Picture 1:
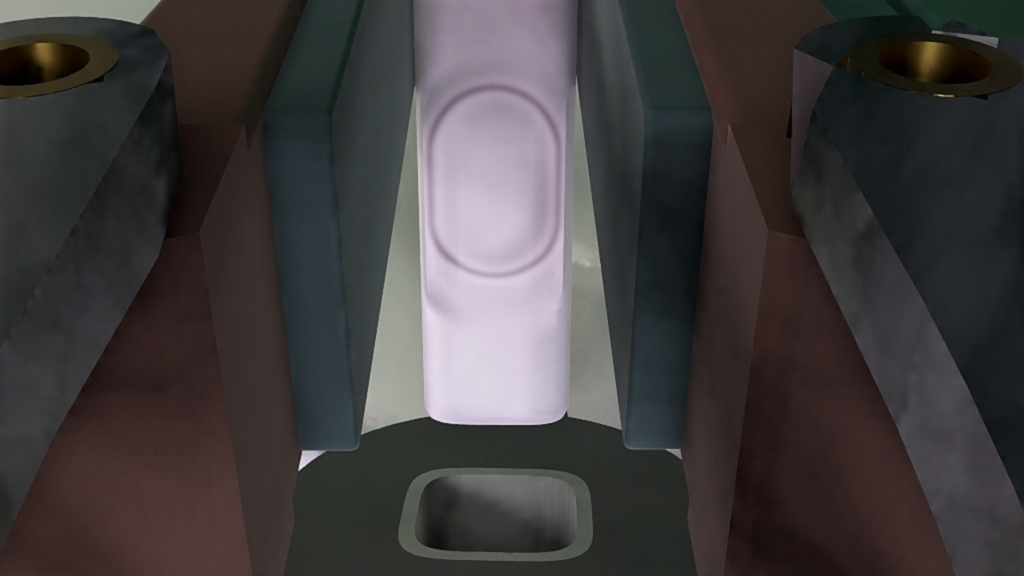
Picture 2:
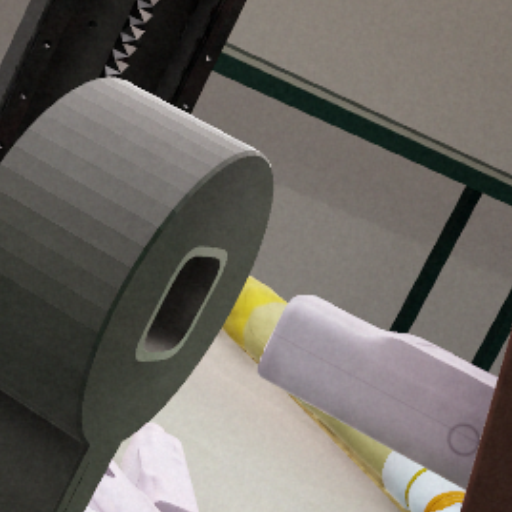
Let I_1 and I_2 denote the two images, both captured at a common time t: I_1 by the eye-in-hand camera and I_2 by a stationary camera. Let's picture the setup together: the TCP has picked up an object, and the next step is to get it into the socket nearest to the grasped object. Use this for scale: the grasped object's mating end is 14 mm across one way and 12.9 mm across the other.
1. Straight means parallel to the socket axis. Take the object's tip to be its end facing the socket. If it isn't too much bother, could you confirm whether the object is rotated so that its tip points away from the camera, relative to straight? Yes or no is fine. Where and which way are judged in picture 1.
Yes
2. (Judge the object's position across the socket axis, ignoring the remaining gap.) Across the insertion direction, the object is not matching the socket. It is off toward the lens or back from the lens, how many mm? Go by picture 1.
Toward the lens, 3.8 mm.
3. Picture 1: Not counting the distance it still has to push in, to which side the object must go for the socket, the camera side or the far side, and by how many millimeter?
To the far side, 3.8 mm.
